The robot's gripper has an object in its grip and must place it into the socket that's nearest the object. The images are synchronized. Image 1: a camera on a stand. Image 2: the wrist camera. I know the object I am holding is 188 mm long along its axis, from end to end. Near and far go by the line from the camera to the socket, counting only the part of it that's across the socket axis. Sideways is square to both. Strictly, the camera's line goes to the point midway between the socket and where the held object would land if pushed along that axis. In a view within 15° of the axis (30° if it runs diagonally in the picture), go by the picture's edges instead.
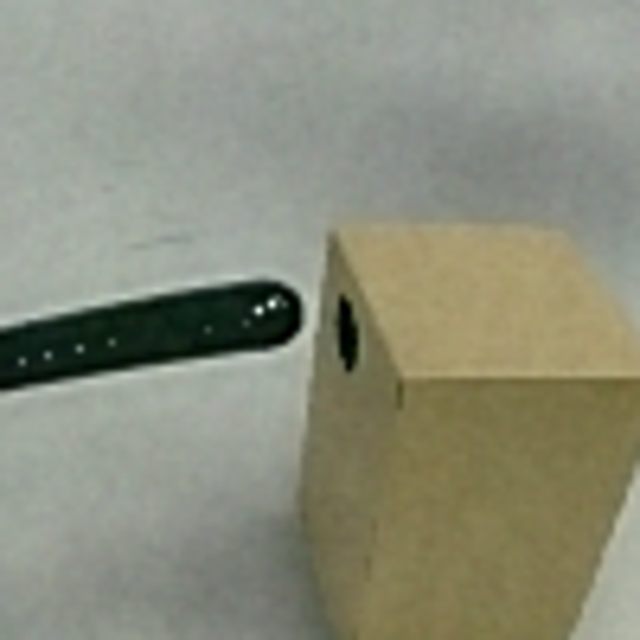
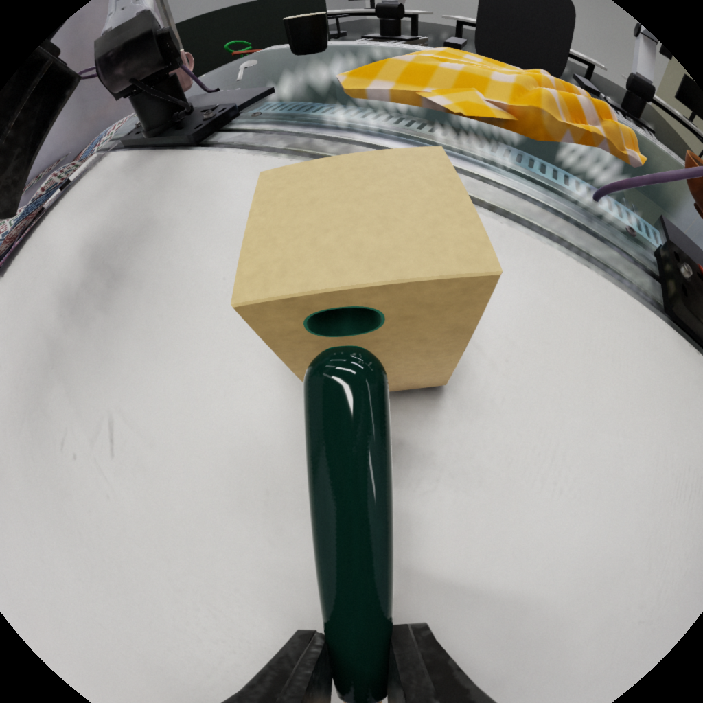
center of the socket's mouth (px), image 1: (346, 334)
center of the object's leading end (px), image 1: (303, 308)
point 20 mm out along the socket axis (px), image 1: (229, 339)
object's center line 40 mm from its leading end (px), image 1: (62, 348)
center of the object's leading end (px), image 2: (344, 347)
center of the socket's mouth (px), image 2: (344, 322)
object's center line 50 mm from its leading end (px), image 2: (356, 617)
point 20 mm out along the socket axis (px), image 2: (350, 421)
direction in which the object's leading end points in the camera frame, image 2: [-0.04, -0.96, 0.26]
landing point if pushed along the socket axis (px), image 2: (342, 307)
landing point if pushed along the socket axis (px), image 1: (351, 307)
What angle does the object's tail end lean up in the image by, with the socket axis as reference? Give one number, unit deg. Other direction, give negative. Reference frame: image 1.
-6
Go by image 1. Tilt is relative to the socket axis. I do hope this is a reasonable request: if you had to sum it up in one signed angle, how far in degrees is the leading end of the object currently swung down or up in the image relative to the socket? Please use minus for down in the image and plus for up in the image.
+6°
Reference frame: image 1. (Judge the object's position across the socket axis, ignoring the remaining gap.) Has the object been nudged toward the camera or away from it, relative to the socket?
Toward it
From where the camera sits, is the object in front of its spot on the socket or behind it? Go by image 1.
in front
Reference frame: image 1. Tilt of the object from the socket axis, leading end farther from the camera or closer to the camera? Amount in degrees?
closer, 6°
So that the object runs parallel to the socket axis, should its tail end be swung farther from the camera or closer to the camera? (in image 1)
closer
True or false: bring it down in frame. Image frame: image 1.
True
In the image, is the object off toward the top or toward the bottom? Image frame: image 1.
Top
